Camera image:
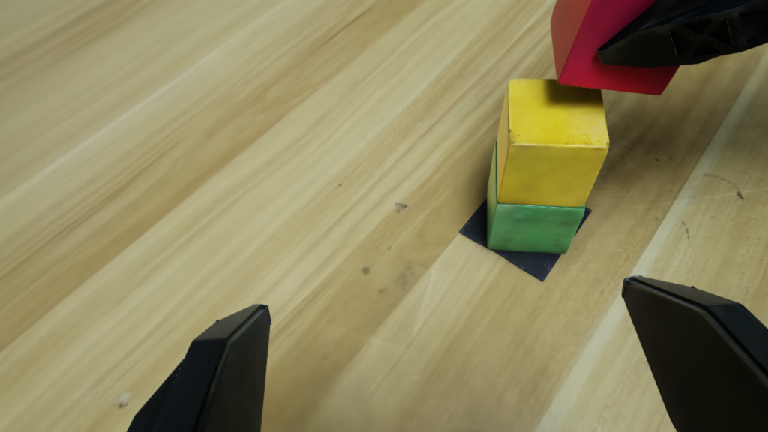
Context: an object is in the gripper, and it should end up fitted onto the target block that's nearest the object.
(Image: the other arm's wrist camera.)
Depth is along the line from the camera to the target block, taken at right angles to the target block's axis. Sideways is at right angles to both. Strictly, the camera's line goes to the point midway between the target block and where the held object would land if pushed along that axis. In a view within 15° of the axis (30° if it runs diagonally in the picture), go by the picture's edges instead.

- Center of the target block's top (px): [556, 110]
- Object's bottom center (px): [601, 57]
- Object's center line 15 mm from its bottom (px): [617, 24]
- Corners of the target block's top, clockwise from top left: [506, 76], [599, 78], [612, 148], [509, 144]
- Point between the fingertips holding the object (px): [598, 25]
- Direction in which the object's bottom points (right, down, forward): [-0.05, 0.56, 0.82]
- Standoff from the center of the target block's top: 12.9 mm
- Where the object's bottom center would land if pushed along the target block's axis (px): [592, 82]
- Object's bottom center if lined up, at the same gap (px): [563, 85]
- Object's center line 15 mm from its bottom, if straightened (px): [612, 24]

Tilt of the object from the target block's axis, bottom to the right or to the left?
Left

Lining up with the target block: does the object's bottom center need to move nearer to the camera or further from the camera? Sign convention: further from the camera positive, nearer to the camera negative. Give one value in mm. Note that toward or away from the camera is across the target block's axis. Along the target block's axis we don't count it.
-21.2

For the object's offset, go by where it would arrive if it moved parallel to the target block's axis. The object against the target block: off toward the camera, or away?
away

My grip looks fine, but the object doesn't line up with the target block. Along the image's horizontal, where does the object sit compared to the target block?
To the right of it.

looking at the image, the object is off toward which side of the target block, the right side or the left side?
the right side

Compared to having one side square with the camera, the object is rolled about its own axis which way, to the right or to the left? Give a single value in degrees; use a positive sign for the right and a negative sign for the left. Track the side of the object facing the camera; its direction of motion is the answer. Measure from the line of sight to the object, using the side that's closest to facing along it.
23
